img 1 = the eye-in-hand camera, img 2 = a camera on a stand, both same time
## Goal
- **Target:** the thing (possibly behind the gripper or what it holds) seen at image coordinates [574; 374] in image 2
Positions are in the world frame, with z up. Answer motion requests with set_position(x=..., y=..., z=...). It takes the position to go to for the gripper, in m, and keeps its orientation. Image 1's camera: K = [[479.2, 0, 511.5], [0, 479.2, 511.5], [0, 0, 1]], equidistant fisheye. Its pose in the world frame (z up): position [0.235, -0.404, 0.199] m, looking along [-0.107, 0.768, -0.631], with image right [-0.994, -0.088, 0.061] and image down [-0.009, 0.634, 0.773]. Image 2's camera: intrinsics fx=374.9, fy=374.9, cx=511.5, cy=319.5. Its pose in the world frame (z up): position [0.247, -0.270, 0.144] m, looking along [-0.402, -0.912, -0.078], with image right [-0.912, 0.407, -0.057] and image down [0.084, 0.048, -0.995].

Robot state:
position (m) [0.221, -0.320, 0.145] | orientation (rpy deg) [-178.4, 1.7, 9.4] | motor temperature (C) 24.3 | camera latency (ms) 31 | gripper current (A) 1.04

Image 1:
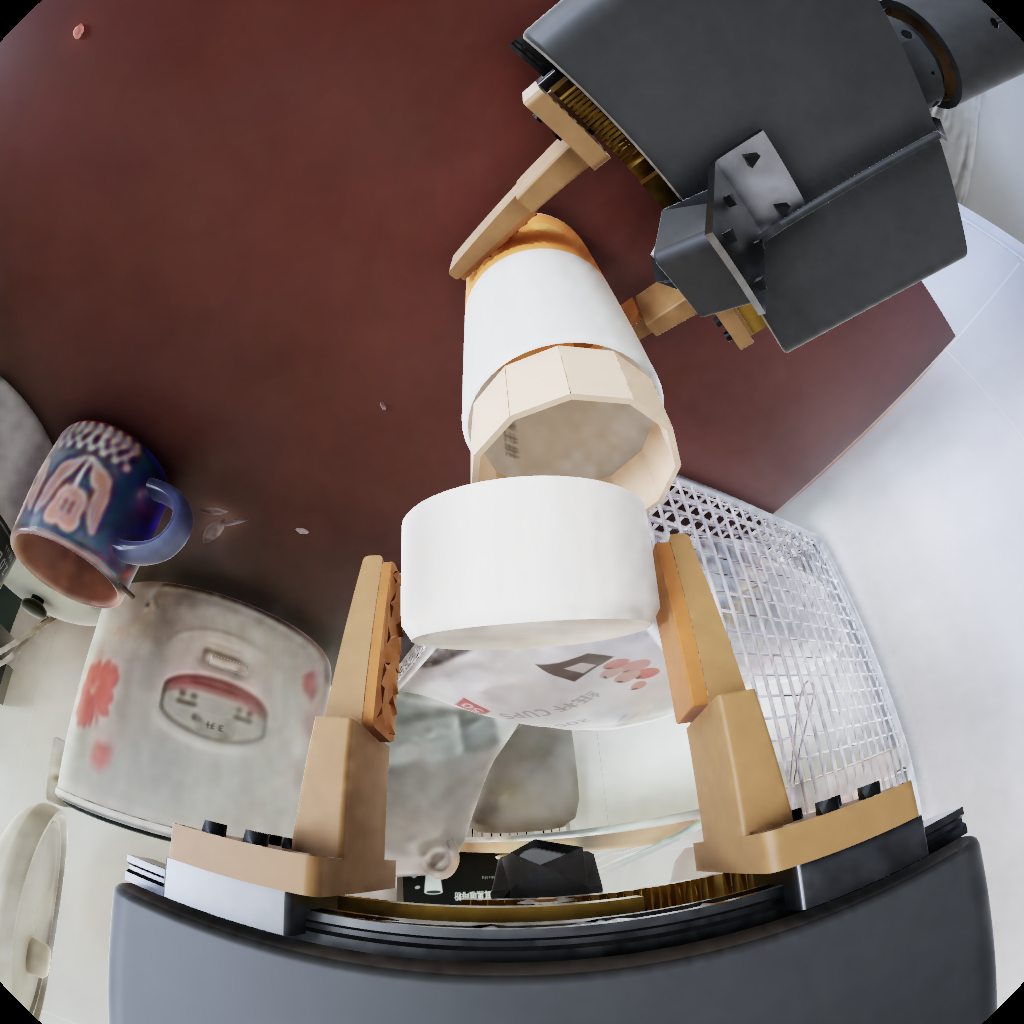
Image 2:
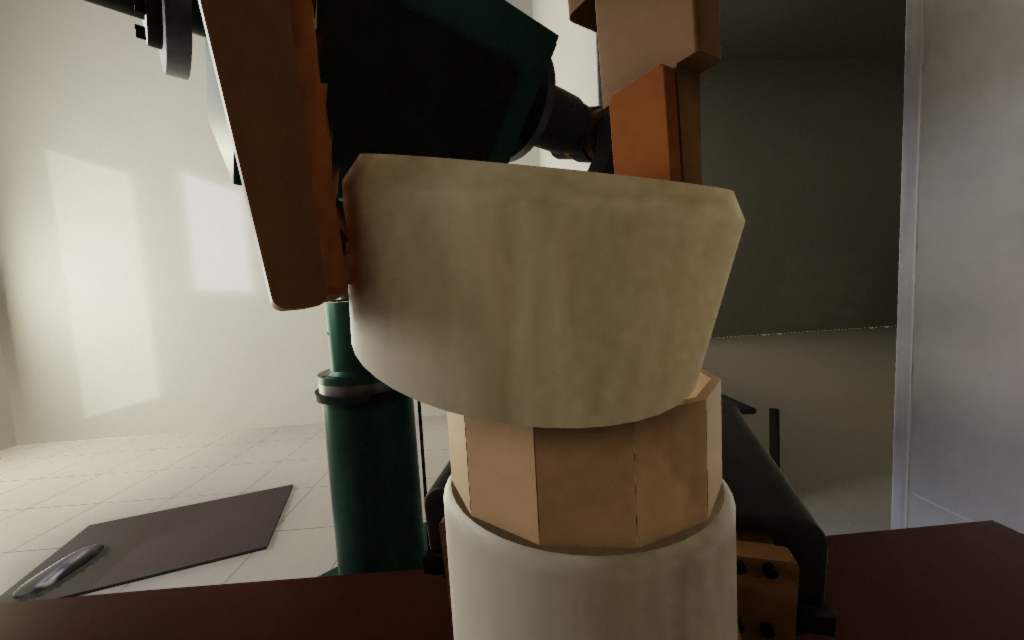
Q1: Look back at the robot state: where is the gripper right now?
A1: [0.221, -0.320, 0.145]

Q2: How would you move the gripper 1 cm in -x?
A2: set_position(x=0.211, y=-0.320, z=0.145)
